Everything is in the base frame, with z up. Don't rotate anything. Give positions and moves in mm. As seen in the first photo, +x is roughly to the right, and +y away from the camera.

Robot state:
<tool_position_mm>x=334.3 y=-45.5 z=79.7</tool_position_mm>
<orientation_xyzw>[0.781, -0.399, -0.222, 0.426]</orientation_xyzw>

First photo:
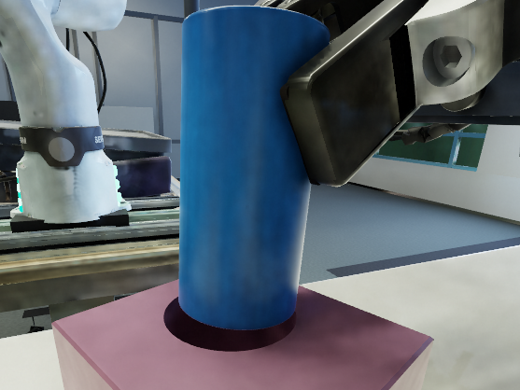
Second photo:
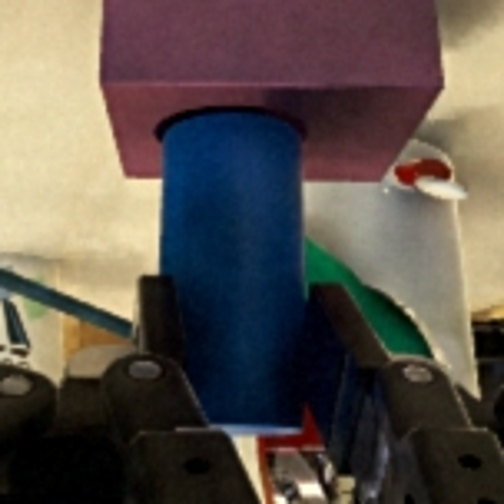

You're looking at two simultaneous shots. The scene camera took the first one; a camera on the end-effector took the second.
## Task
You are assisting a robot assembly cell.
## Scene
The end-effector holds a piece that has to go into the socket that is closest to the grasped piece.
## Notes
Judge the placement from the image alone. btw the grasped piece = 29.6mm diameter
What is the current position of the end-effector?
x=334.3 y=-45.5 z=79.7
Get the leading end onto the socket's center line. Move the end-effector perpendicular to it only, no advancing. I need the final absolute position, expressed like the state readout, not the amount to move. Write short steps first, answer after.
Now at x=334.3 y=-45.5 z=79.7
Move by x=-1.7 y=-1.4 z=0.0
x: 334.3 - 1.7 = 332.6
y: -45.5 - 1.4 = -46.9
z: 79.7 + 0.0 = 79.7
So: x=332.6 y=-46.9 z=79.7
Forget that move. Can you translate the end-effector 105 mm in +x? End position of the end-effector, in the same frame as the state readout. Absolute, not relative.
x=439.3 y=-45.5 z=79.7
